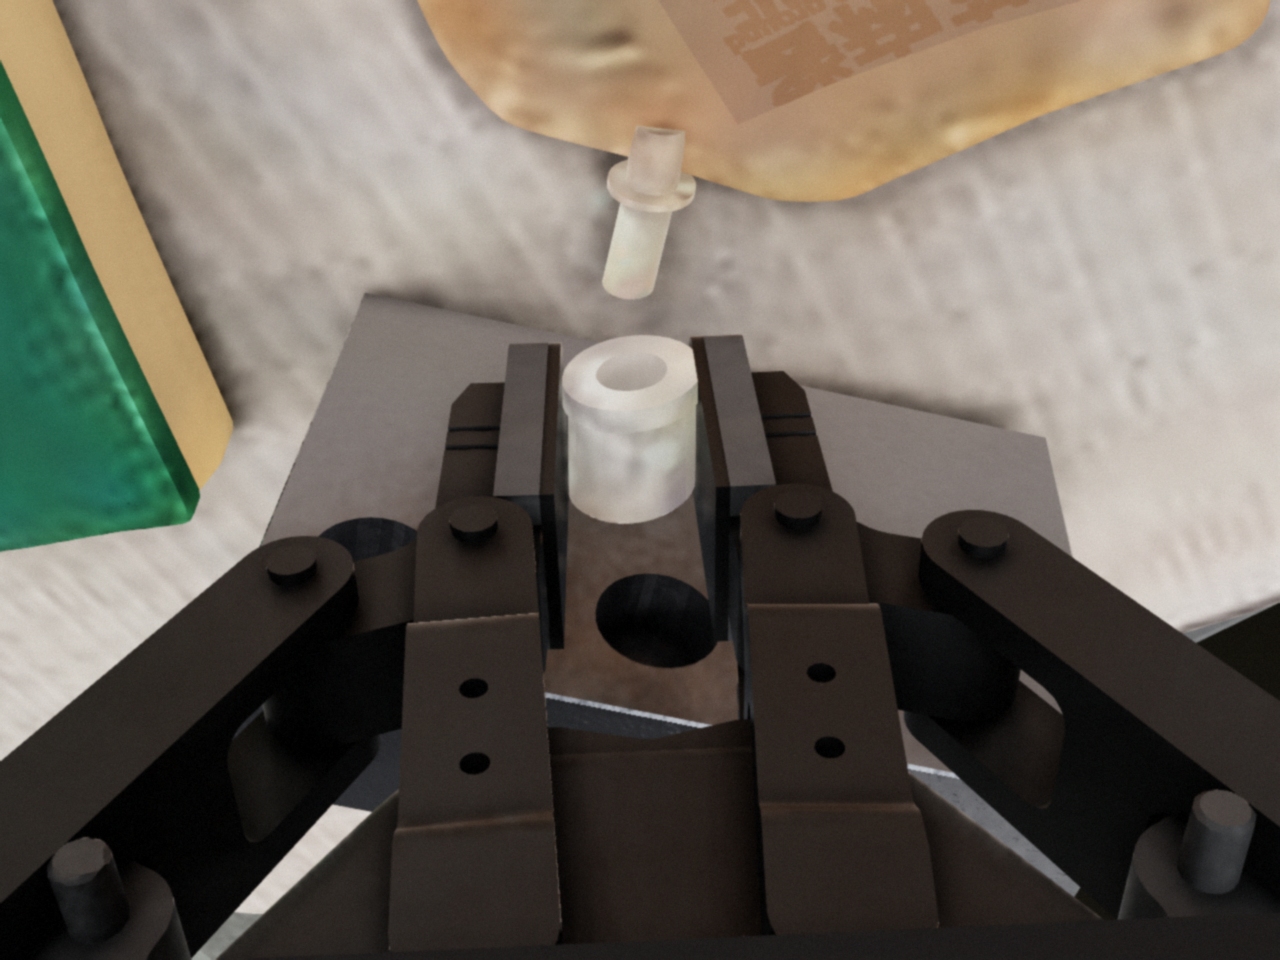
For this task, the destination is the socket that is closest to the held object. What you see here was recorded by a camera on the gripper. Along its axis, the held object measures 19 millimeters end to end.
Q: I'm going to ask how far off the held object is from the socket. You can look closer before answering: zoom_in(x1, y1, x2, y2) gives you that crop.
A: zoom_in(330, 280, 810, 760)
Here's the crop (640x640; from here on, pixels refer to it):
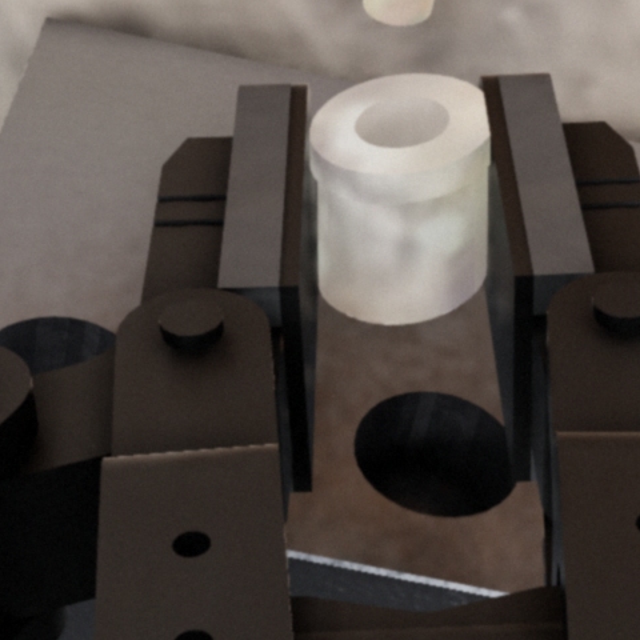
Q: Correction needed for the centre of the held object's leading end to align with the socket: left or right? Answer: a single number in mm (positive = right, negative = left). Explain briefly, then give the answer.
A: Leading end at [398, 285], socket at [436, 452]
Gap along the axis ≈ 24.8 mm
Pushed straight in, it lands at [353, 460]
Its miss has a component of 77.7 px left
Scale that way ≈ 9.39 px/mm
Offset = 77.7 / 9.39 = 8.3 mm
Answer: 8.3
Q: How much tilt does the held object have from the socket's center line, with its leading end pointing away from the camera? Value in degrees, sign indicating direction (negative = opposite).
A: -4
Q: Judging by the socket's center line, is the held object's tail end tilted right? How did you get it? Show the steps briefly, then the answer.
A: Leading end at [398, 285]
10 mm back along its center line: [399, 197]
If it were straight, that would be at [419, 206]
The difference has a component of 21.5 px left
At about 10.53 px/mm, that's 21.5 / 10.53 = 2.0 mm
Its tail end leans asin(2.0 / 10) = 12° that way, so its leading end points right
Answer: no
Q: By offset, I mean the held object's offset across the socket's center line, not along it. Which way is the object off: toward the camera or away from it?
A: Toward the camera, 4.6 mm.
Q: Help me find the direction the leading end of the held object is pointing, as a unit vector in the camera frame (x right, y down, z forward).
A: [-0.01, 0.83, 0.55]
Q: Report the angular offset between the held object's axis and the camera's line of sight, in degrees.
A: 56°
